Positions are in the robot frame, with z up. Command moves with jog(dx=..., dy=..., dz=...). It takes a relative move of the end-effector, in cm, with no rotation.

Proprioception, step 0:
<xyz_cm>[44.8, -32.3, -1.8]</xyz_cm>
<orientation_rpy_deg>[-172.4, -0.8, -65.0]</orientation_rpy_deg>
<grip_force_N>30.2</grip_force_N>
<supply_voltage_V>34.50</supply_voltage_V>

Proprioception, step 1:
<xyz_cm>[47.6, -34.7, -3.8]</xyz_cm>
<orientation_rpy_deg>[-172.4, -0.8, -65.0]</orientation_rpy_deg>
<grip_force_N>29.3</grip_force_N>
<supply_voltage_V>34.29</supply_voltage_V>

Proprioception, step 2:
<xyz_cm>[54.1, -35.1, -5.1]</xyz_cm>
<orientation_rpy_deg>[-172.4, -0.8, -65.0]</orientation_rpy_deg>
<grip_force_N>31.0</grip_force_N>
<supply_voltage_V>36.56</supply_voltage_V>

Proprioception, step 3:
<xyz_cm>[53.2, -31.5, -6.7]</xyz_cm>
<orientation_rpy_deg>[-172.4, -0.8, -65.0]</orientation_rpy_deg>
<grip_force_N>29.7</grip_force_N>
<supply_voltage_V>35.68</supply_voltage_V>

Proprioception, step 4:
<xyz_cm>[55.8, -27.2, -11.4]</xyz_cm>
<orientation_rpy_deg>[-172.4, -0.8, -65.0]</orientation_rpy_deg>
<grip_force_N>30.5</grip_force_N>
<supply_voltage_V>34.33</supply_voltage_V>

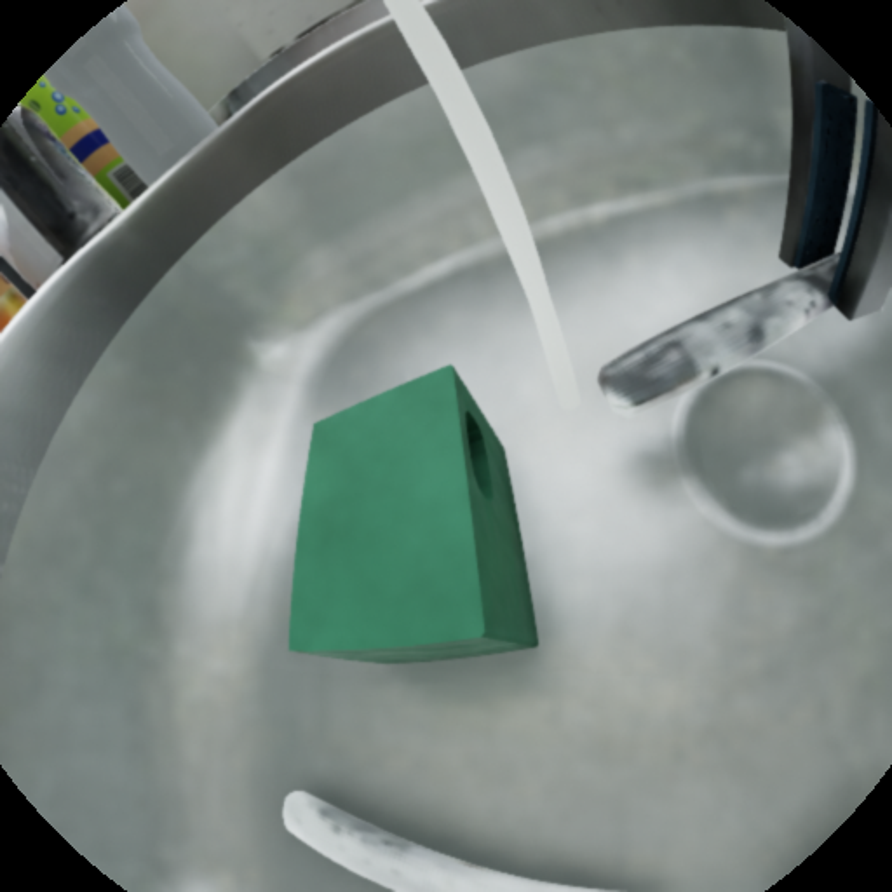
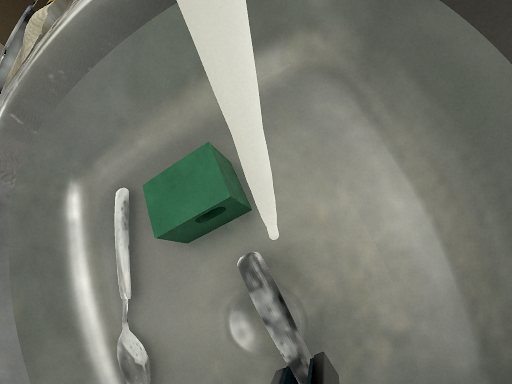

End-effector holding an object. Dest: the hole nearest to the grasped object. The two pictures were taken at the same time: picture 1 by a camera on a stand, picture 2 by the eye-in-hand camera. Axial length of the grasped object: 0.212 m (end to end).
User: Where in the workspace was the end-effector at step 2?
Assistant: [54.1, -35.1, -5.1]

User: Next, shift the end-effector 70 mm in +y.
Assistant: jog(dx=0.0, dy=7.0, dz=0.0)

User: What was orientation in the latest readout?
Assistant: [-172.4, -0.8, -65.0]
